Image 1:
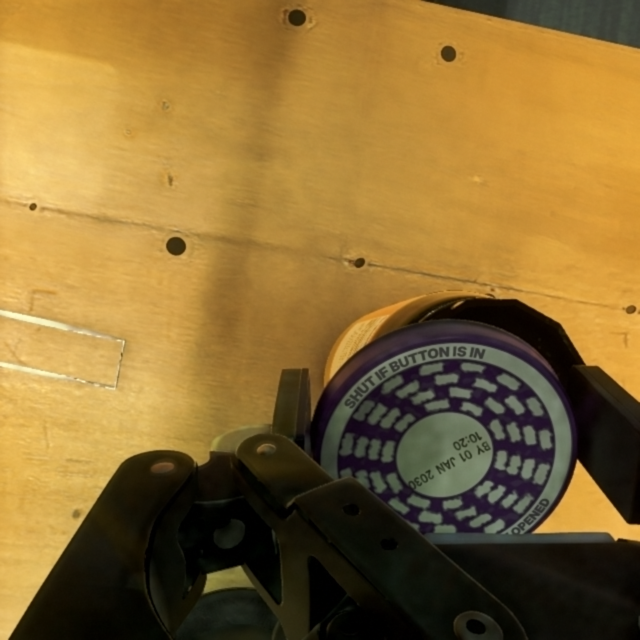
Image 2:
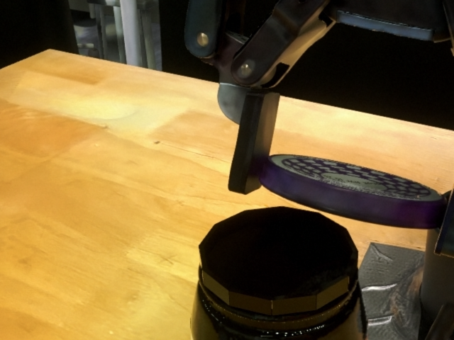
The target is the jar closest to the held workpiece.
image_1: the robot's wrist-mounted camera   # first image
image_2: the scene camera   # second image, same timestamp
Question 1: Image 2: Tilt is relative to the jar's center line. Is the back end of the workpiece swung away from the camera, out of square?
Yes
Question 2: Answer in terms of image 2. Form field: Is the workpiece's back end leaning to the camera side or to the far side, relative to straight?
The back end leans 21° to the far side.
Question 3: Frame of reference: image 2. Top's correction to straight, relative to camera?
21° toward the camera.
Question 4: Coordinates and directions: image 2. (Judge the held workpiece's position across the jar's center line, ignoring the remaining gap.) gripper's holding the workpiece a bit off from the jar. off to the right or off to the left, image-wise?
to the right
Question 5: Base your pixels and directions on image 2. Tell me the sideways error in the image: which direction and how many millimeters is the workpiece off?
Right, 26.2 mm
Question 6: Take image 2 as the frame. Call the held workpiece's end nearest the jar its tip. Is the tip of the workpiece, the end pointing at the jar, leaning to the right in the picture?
No
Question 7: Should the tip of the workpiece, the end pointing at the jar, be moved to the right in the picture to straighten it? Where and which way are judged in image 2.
Yes
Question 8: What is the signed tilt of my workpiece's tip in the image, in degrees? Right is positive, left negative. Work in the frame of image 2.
-12°
